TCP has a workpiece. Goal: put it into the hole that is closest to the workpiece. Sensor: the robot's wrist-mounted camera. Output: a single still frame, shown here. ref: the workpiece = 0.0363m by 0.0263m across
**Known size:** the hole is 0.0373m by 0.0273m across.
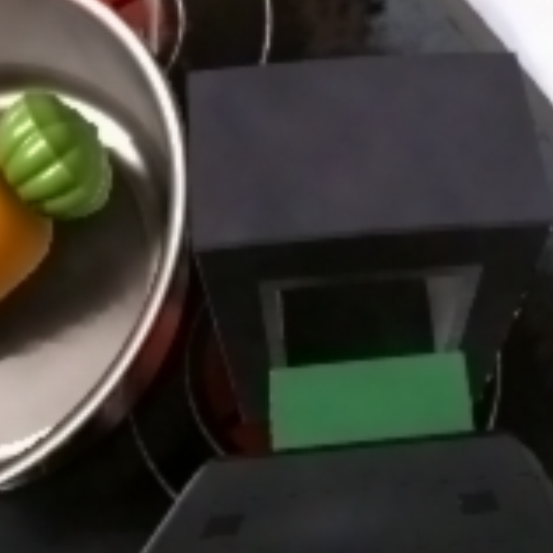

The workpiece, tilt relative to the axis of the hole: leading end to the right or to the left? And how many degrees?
1.4° right
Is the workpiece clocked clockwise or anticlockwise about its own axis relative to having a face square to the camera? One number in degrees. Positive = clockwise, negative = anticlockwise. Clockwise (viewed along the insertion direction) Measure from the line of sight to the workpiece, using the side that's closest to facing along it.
-1.2
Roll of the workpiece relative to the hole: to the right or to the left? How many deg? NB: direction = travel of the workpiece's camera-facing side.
4.8° left
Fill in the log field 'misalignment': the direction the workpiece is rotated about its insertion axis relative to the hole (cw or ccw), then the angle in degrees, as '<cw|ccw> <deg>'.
ccw 4.8
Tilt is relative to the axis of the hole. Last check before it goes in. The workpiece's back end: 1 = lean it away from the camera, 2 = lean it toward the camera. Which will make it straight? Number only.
1
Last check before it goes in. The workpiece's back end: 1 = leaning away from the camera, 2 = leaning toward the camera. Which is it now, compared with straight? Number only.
2
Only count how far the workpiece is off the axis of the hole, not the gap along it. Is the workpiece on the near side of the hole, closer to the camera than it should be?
Yes
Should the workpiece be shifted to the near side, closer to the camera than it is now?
No
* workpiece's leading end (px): x=374, y=420
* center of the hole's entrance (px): x=367, y=334
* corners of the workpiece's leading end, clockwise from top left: x=269, y=368, x=464, y=350, x=458, y=463, x=303, y=477
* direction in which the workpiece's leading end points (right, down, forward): [-0.06, -0.92, 0.38]
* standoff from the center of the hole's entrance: 16.2 mm
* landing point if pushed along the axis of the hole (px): x=363, y=323
